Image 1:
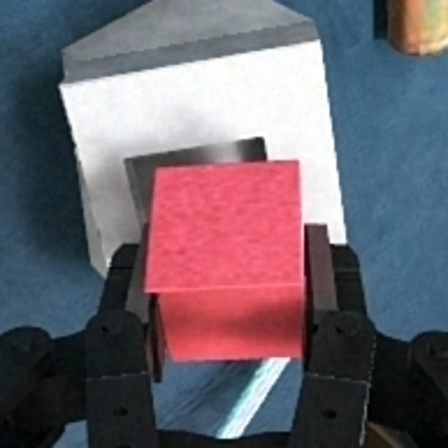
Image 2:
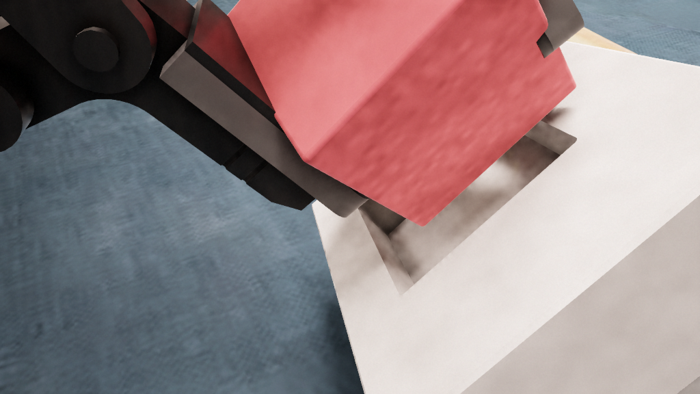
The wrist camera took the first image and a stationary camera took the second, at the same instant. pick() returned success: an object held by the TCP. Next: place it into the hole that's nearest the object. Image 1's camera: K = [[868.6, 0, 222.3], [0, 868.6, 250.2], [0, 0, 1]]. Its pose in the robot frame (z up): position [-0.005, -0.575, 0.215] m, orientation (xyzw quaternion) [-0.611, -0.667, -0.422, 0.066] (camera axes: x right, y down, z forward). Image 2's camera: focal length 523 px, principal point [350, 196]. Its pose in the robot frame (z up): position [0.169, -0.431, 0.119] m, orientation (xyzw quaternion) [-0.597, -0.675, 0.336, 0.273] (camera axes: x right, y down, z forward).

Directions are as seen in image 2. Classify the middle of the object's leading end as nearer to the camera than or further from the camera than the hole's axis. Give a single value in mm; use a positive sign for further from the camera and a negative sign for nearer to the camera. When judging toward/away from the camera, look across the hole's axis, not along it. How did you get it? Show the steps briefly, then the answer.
Image 2: leading end at [440, 102], hole at [446, 179]
Image 1: leading end at [235, 205], hole at [206, 212]
Let g be the gap along the axis, d the offset away from image 2's camera, and s the offset to the right in image 2
s ≈ 8.7 mm
In image 2 it looks 11.7 mm out along the axis: 0.87 g + 0.49 d - 0.02 s = 11.7
In image 1 it looks -2.8 mm out along the axis: 0.4 g - 0.89 d - 0.22 s = -2.8
Solving: g = 10.4 mm, d = 5.7 mm
So: 5.7
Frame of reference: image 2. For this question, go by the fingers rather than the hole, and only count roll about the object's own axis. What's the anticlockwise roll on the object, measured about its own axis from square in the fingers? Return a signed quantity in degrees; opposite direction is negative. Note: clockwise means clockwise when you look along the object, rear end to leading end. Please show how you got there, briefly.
Across its leading end, its midline runs from [375, 166] to [510, 33]
Square in the fingers, that would run from [371, 160] to [516, 38]
So it's rolled about 6° anticlockwise
So: 6
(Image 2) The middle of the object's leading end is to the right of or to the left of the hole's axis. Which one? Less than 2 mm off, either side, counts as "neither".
right
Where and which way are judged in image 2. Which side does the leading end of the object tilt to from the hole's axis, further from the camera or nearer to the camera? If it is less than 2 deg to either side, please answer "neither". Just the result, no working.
further
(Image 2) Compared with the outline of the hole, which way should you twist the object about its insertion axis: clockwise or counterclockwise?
Twist it counterclockwise.
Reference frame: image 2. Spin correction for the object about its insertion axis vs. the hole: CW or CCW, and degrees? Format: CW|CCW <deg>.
CCW 4
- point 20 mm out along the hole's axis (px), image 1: [202, 244]
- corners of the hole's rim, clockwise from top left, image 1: [122, 158], [263, 135], [285, 263], [153, 283]
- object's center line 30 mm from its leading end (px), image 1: [232, 307]
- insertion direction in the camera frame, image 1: [0.03, -0.43, 0.90]
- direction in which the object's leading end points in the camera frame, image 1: [0.03, -0.84, 0.55]
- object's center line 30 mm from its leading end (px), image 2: [355, 14]
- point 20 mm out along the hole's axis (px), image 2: [379, 106]
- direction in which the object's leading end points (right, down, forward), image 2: [0.55, 0.29, 0.79]
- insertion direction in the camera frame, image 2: [0.67, 0.63, 0.39]
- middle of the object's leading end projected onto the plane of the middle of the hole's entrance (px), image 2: [471, 139]
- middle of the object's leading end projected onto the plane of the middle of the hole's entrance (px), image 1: [235, 190]
